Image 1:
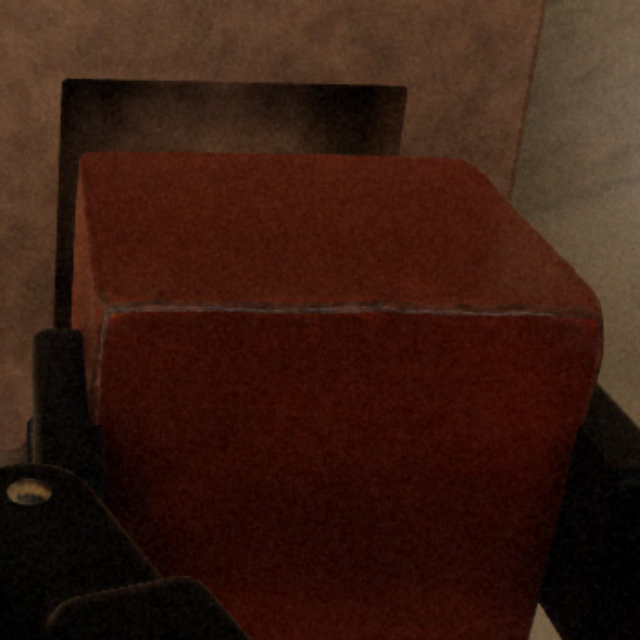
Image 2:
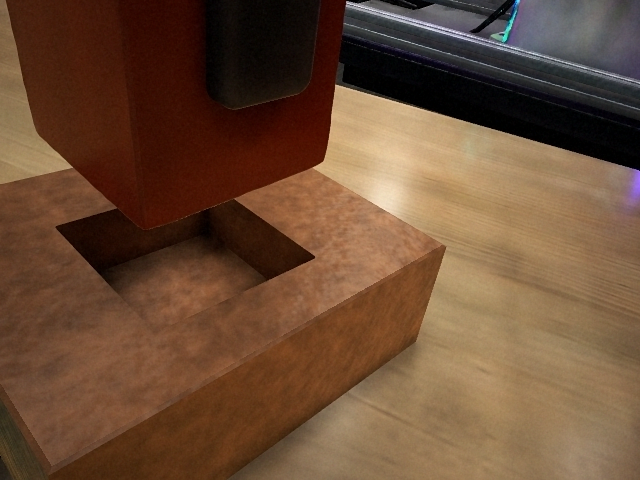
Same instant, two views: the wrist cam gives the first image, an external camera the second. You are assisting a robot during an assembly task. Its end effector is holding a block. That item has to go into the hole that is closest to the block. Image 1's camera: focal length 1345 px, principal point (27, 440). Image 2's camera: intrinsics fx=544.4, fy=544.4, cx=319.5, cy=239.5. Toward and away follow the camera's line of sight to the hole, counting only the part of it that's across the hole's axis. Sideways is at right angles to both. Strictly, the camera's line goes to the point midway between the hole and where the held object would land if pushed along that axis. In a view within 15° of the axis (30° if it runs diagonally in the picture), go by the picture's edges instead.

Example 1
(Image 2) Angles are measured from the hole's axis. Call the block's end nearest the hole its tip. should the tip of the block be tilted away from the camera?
no

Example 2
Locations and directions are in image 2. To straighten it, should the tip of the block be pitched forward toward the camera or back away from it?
The tip should be pitched forward toward the camera.

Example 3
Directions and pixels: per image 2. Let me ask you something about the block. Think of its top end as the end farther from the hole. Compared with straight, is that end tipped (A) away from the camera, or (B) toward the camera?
B

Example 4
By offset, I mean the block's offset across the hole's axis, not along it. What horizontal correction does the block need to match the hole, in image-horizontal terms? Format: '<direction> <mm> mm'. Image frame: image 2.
right 1.3 mm

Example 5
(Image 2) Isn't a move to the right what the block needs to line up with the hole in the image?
Yes

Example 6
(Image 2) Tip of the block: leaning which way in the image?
Right

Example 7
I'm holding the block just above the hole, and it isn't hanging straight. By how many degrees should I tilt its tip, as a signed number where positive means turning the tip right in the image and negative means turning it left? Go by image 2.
-2°

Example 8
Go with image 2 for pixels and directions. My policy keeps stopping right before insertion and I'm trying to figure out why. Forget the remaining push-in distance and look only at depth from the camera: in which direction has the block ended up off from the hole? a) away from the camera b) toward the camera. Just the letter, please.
b
